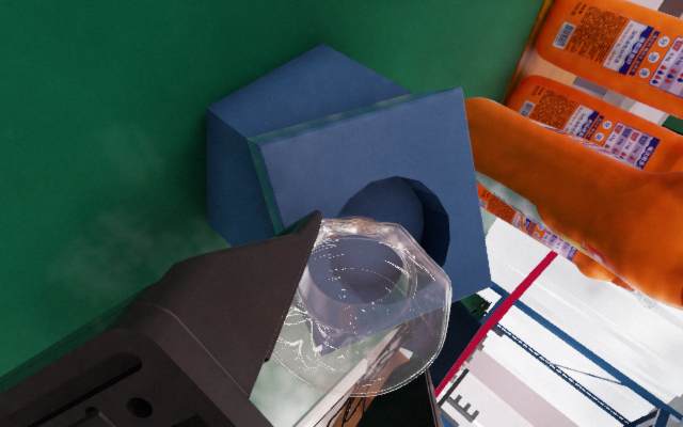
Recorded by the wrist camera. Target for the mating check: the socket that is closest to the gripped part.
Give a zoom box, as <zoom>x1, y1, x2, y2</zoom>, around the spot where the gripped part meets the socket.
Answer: <zoom>150, 77, 500, 427</zoom>
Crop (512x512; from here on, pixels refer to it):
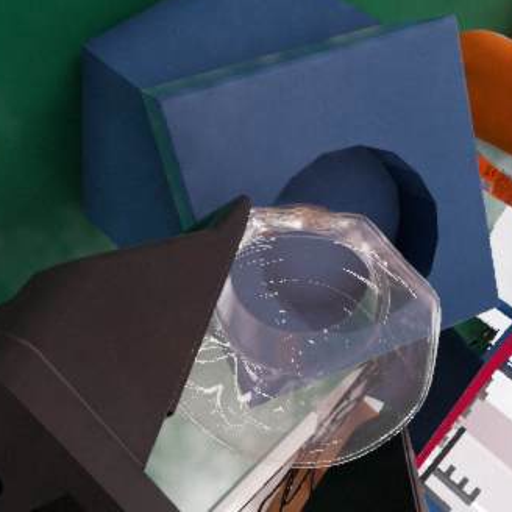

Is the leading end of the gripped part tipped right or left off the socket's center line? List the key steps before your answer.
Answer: Leading end at x=299, y=272
30 mm back along its center line: x=296, y=330
If it were straight, that would be at x=340, y=313
The difference has a component of 41.6 px left
At about 4.01 px/mm, that's 41.6 / 4.01 = 10.4 mm
Its back end leans asin(10.4 / 30) = 20° that way, so its leading end points right
=> right

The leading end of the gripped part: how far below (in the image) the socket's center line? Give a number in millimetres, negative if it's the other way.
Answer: 4.2

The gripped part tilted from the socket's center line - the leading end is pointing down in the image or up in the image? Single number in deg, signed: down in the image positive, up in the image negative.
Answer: -8

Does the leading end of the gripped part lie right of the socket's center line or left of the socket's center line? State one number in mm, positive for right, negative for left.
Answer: -20.2

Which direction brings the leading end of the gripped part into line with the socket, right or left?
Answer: right
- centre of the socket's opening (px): x=353, y=243
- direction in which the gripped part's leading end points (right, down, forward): [0.05, -0.35, 0.94]
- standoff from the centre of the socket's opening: 8.5 mm
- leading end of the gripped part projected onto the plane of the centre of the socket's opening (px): x=289, y=262
